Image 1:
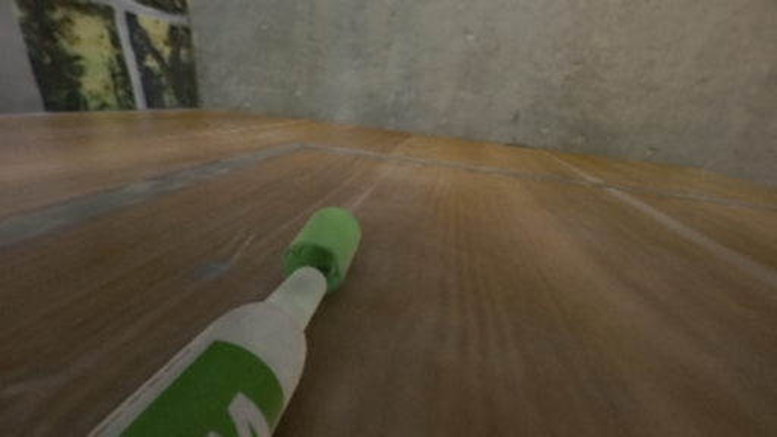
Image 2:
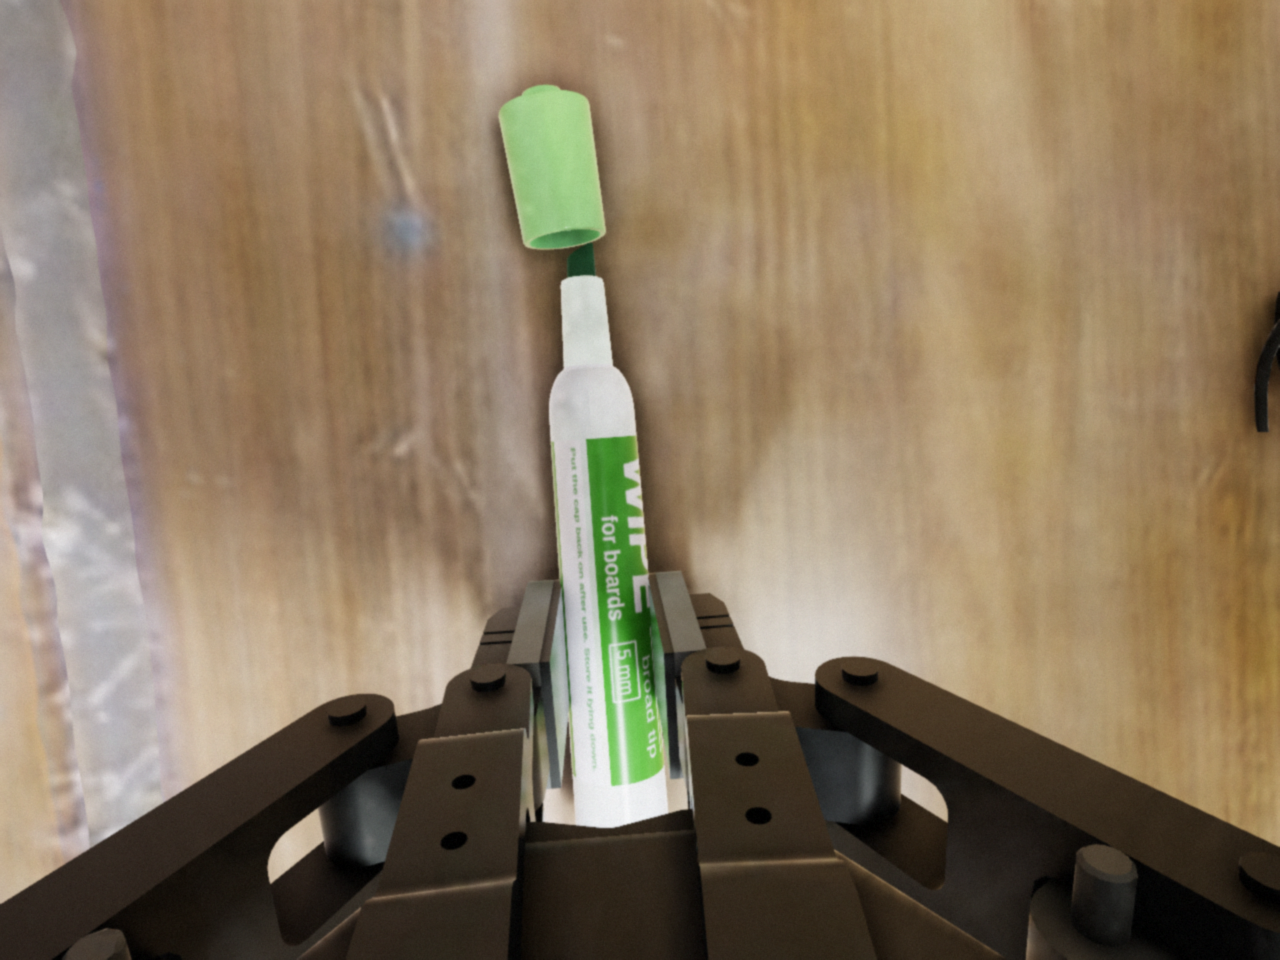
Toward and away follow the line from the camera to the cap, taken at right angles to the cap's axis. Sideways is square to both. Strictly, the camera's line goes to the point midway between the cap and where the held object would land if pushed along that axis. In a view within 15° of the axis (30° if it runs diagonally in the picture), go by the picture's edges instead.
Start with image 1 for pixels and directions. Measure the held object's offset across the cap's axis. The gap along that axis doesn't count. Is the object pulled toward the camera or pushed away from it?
pulled
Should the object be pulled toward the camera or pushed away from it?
pushed
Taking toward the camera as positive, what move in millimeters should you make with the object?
-3.0 mm
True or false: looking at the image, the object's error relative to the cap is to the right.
True
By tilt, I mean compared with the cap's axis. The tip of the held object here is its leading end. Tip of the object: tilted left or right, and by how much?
Right by 5°
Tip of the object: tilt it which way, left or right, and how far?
5° to the left
